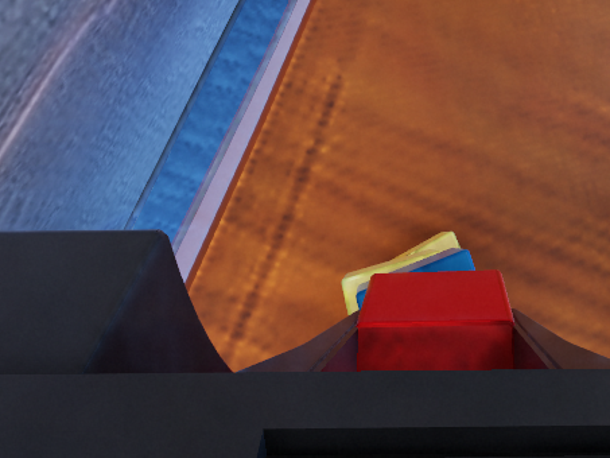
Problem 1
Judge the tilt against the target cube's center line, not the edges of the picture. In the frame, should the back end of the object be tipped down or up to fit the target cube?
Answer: up
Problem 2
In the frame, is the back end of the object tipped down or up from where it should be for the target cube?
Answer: down
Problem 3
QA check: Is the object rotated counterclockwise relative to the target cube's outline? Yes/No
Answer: No
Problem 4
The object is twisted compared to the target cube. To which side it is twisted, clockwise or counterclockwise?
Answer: Clockwise
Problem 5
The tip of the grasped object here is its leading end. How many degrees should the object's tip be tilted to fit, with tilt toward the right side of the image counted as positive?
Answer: -5°
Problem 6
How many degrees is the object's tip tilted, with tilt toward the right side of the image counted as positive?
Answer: 5°
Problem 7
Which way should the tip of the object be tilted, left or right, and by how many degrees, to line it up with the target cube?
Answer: Left, 5 degrees
